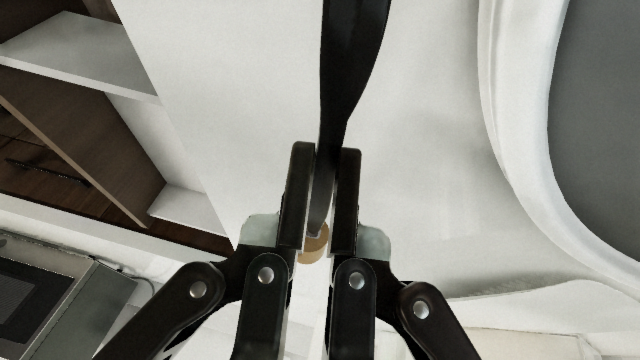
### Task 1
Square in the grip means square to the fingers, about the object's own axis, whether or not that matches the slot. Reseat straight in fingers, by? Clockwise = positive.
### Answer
+9.7°

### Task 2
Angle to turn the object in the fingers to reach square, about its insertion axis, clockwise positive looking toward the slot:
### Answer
+9.7°

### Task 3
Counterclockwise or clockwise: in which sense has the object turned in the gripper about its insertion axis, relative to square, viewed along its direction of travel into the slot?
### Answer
Counterclockwise

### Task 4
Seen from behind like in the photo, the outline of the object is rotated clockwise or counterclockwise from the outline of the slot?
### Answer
counterclockwise

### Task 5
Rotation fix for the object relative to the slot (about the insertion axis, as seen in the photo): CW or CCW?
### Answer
CW

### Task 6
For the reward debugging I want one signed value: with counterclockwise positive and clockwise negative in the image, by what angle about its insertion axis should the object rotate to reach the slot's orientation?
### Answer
-18.2°

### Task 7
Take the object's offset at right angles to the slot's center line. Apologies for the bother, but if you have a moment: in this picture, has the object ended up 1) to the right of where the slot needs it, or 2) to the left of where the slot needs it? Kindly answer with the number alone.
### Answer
1

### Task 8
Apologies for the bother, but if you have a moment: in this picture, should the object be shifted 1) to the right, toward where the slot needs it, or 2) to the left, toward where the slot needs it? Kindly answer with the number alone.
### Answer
2
